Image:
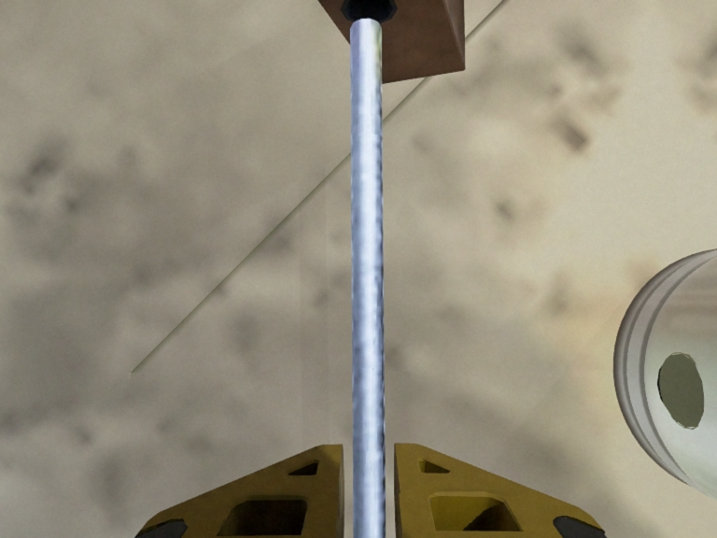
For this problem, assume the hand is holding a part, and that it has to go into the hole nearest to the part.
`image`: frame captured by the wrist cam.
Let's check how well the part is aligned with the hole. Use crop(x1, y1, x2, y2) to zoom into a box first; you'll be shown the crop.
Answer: crop(240, 0, 450, 210)
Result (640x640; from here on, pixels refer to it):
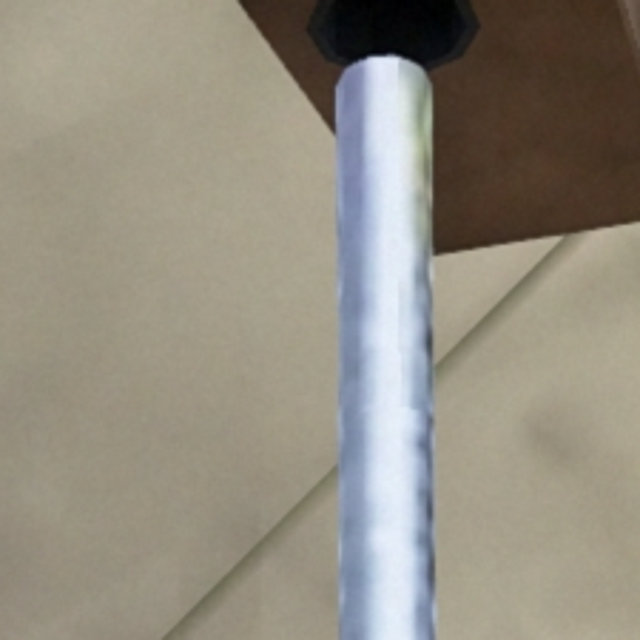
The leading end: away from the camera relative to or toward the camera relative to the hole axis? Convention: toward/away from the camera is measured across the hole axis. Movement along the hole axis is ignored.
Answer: away
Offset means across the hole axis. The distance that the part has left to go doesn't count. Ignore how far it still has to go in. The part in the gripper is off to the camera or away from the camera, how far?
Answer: Away from the camera, 1.5 mm.
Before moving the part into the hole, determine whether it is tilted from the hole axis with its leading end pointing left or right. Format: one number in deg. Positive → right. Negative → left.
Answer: 0
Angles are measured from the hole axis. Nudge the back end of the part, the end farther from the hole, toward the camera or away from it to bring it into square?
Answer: Toward the camera
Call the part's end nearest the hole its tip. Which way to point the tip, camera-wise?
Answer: Away from the camera.
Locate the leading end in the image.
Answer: (383, 77)
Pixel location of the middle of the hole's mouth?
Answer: (393, 28)
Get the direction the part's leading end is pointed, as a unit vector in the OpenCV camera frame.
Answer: [-0.01, -1.00, 0.04]
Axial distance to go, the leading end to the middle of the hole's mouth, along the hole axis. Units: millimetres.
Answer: 2.4 mm
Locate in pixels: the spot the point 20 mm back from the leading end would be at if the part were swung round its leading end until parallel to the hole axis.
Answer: (384, 378)
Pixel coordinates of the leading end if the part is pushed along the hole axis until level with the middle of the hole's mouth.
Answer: (383, 42)
